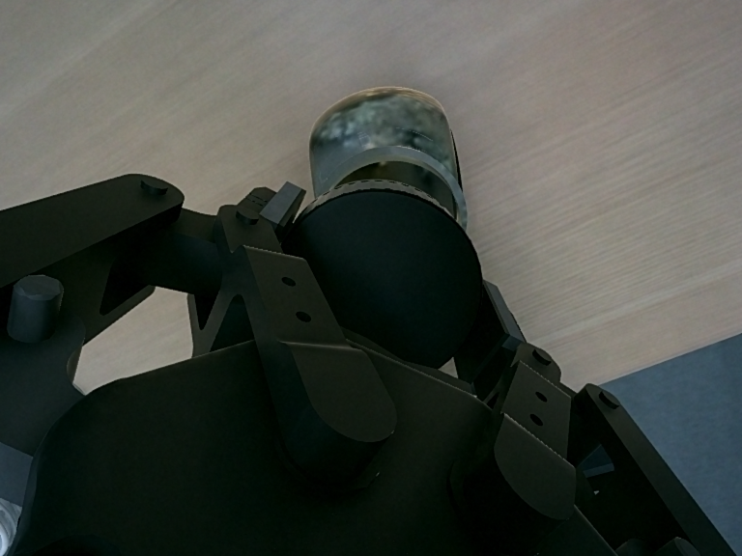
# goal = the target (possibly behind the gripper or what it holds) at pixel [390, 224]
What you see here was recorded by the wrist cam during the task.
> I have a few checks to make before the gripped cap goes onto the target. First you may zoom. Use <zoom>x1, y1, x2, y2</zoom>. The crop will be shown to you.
<zoom>200, 70, 580, 450</zoom>
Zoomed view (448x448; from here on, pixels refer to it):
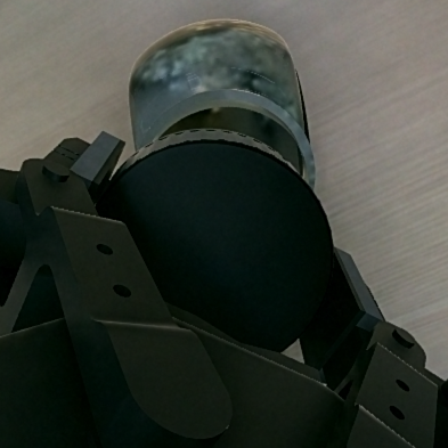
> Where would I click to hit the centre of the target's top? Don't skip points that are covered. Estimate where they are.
(224, 182)
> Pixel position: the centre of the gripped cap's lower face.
(205, 242)
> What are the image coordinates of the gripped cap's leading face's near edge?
(198, 128)
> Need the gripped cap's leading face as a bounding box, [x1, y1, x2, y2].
[93, 129, 317, 341]
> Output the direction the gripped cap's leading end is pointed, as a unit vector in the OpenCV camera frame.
[-0.04, -0.32, 0.95]
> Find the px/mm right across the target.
2.9
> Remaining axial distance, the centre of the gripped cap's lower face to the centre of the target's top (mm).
36.3 mm
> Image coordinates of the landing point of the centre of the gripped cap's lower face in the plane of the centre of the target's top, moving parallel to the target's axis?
(205, 193)
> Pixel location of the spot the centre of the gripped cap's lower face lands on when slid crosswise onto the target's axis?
(228, 229)
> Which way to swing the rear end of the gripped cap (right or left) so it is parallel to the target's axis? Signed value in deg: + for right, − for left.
-3
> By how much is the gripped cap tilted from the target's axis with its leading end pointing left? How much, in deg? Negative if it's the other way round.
3
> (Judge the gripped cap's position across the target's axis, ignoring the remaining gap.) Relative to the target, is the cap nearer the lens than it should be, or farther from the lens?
Farther
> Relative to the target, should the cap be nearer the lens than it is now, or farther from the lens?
Nearer
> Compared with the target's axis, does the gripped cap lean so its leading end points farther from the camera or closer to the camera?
farther
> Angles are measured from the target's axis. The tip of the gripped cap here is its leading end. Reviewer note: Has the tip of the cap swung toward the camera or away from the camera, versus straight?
The tip has swung 9° away from the camera.
